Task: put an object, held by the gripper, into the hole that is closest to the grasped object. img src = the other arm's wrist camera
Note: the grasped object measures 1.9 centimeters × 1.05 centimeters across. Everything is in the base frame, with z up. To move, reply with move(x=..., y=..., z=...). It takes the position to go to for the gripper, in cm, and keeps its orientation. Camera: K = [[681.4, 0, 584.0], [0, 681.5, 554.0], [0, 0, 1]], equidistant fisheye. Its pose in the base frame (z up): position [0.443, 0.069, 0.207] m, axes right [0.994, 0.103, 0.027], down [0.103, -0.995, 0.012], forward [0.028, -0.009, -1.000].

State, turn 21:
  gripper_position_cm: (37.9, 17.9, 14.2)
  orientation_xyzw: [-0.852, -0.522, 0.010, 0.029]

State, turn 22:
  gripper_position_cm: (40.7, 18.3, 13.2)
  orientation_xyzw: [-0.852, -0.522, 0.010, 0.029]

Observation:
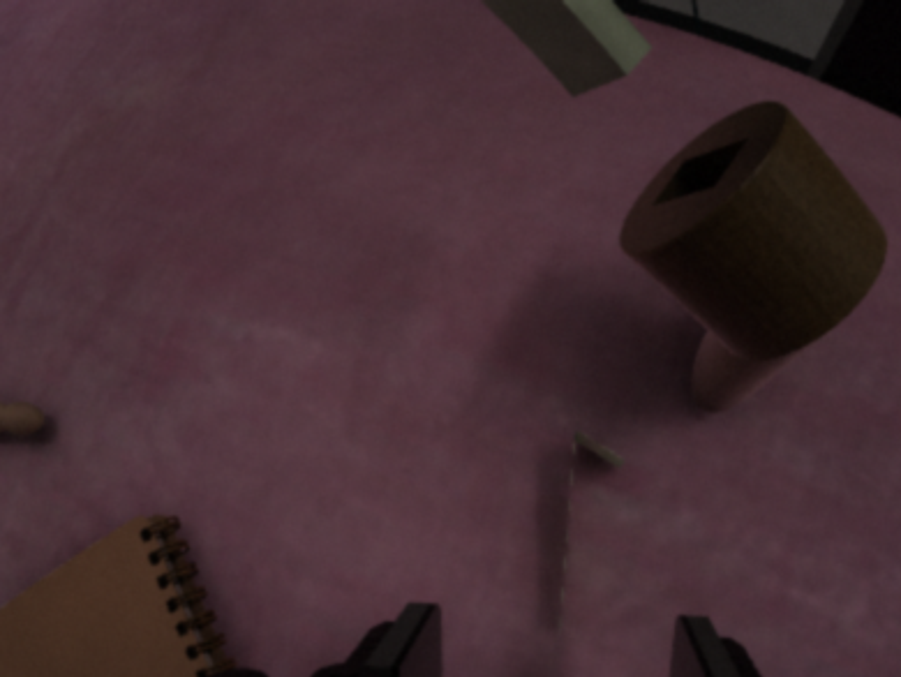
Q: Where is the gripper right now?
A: (40.7, 18.3, 13.2)
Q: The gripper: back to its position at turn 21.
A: move(x=37.9, y=17.9, z=14.2)
